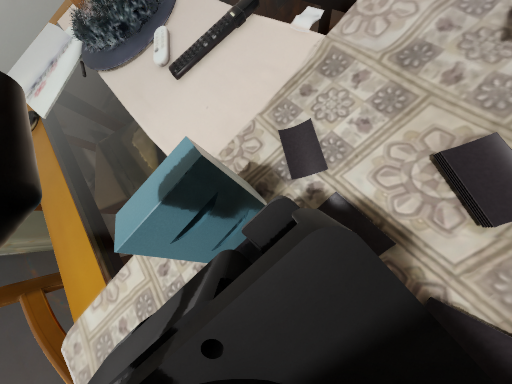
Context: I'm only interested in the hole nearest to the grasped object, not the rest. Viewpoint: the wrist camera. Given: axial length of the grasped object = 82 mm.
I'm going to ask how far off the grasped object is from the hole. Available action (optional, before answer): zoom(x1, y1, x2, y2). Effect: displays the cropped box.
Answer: zoom(200, 170, 300, 270)
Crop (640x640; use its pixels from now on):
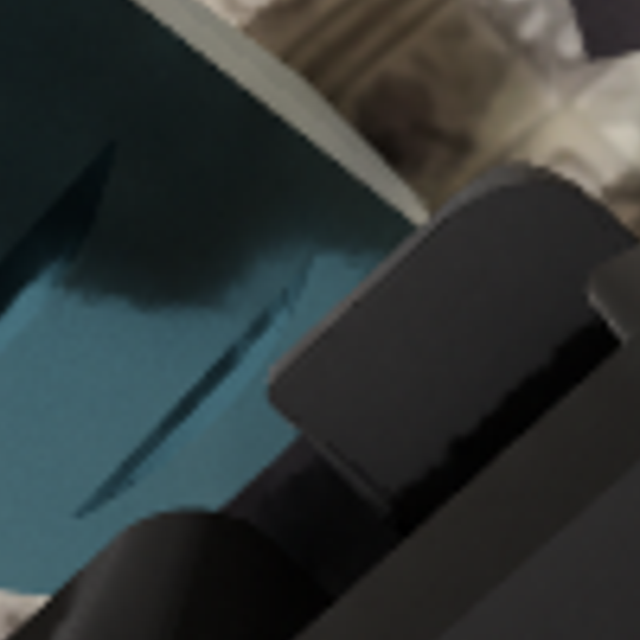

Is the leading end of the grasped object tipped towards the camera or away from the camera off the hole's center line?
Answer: towards

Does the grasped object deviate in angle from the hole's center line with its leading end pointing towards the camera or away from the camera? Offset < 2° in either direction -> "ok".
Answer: towards
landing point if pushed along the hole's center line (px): (249,364)

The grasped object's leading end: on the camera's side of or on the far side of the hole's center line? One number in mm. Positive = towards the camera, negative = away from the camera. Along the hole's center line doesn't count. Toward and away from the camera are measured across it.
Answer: 1.4
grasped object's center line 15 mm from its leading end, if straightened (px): (349,508)

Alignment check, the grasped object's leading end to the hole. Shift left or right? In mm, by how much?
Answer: 8.0 mm left

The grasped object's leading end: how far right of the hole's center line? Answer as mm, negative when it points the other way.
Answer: 8.0
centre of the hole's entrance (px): (207,400)
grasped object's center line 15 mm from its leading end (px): (356,509)
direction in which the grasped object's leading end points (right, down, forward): [-0.60, -0.59, 0.55]
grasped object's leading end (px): (293,426)
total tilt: 7°
